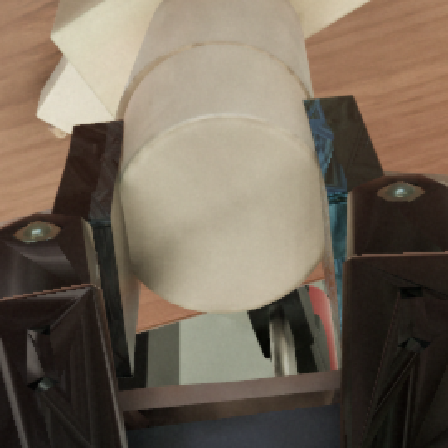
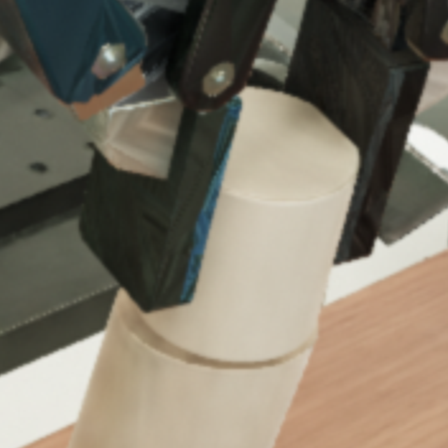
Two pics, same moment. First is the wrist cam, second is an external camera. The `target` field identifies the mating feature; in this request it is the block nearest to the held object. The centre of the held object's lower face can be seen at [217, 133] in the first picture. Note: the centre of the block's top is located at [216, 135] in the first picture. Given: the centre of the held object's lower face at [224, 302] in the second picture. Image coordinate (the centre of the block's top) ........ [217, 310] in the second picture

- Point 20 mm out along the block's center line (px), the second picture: [236, 197]
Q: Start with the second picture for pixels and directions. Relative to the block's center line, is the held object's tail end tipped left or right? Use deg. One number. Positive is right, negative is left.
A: 3
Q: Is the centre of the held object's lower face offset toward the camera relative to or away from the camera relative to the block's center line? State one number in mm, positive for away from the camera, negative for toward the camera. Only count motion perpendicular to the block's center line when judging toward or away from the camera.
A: -2
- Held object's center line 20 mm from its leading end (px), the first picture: [221, 187]
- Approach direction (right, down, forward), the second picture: [-0.11, 0.82, 0.56]
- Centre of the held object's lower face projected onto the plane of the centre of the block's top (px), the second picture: [221, 317]
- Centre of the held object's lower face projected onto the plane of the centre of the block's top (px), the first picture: [217, 125]
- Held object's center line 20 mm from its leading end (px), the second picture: [249, 196]
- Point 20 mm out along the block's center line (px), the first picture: [219, 202]
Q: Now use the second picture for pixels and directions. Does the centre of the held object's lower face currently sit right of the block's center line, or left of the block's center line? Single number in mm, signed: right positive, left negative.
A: 1
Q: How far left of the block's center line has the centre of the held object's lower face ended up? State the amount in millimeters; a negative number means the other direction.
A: -1
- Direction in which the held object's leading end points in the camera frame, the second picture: [-0.15, 0.76, 0.64]
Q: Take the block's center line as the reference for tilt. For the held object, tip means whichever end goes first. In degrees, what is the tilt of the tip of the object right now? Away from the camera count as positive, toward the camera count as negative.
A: +5°
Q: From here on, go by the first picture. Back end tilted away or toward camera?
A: toward
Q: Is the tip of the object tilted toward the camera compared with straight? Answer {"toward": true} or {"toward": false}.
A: {"toward": false}
